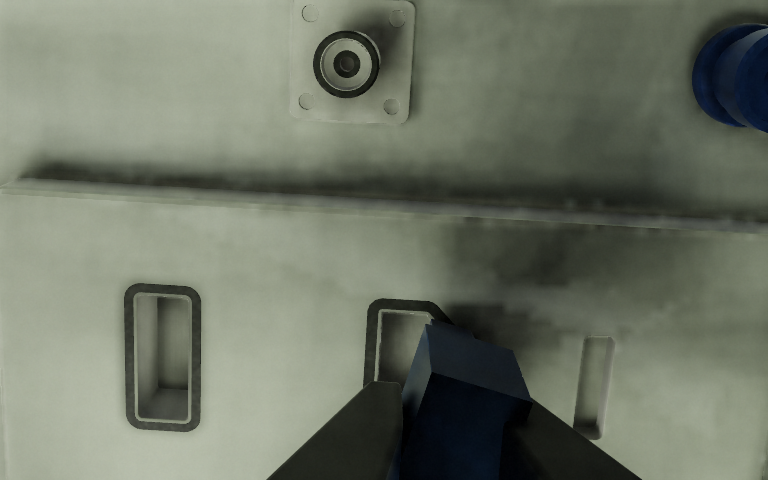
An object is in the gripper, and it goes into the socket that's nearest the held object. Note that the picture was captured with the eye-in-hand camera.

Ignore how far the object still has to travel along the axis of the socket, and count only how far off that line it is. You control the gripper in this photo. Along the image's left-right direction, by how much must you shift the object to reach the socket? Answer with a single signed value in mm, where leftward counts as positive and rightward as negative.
+4.1 mm

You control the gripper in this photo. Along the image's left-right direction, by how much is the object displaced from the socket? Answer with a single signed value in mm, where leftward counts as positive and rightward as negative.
-4.1 mm

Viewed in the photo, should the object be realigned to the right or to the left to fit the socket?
Left
